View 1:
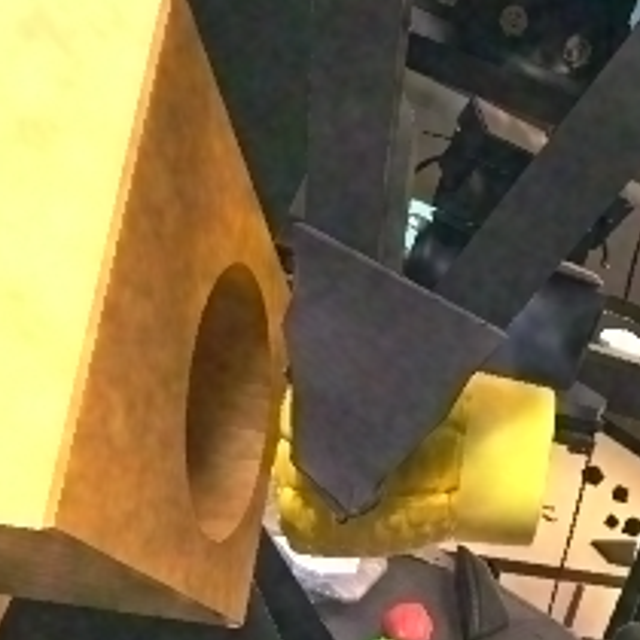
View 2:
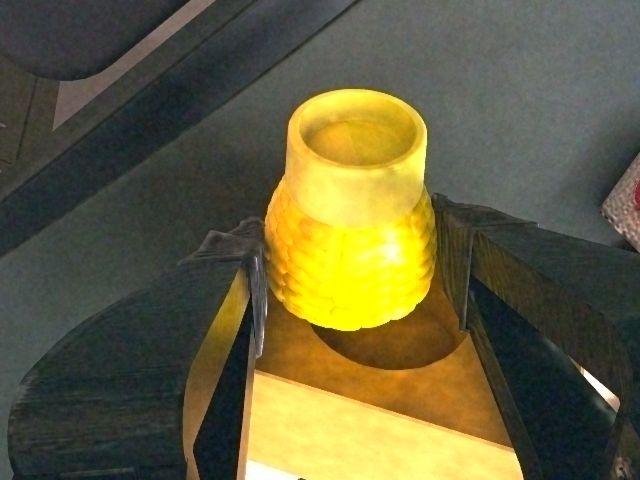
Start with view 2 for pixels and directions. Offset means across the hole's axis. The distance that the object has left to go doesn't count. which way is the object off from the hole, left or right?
left
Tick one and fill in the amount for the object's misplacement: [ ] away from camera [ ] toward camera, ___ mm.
Away from camera, 1.0 mm
